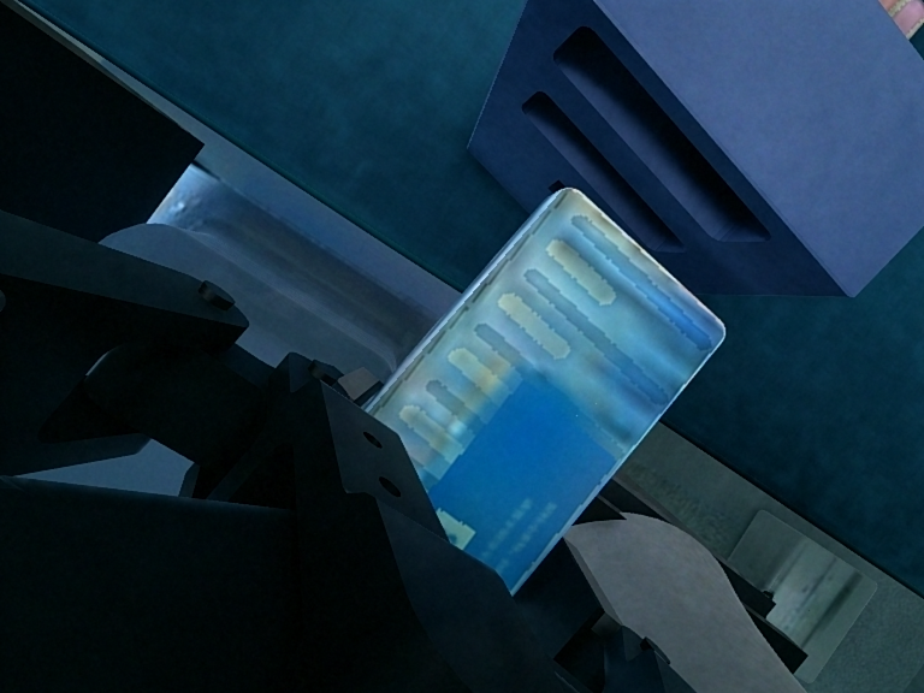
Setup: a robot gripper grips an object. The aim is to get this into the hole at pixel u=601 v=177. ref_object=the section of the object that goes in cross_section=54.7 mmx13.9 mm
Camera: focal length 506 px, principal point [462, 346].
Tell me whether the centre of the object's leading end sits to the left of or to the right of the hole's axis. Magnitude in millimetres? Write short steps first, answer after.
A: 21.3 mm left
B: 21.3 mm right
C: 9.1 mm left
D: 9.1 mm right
Leading end at [639, 255], hole at [601, 177]
Gap along the axis ≈ 14.1 mm
Pushed straight in, it lands at [679, 214]
Its miss has a component of 80.8 px to the right
Scale that way ≈ 3.8 px/mm
Offset = 80.8 / 3.8 = 21.3 mm
Final answer: B

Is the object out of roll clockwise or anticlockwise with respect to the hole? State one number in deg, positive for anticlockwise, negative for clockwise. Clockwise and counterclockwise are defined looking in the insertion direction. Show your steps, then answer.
Across its leading end, its midline runs from [562, 186] to [715, 323]
Matched to the hole, that would run from [565, 182] to [709, 323]
So it's rolled about 6° anticlockwise
Final answer: 6

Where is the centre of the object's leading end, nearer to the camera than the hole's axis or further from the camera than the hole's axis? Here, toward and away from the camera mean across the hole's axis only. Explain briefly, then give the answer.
Leading end at [639, 255], hole at [601, 177]
Gap along the axis ≈ 14.1 mm
Pushed straight in, it lands at [679, 214]
Its miss has a component of 25.2 px nearer to the camera
Scale that way ≈ 1.69 px/mm
Offset = 25.2 / 1.69 = 14.9 mm
Final answer: nearer

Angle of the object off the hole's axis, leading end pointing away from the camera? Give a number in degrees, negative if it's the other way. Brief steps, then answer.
If it were straight, the object would be seen about 70° from end-on
It's seen about 68° from end-on
Its tail end leans 70 - 68 = 2° nearer to the camera, so its leading end points further from the camera
Final answer: 2
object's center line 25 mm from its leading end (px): [574, 331]
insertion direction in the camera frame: [0.69, -0.72, -0.01]
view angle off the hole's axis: 67°
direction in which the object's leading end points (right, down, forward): [0.65, -0.76, 0.04]
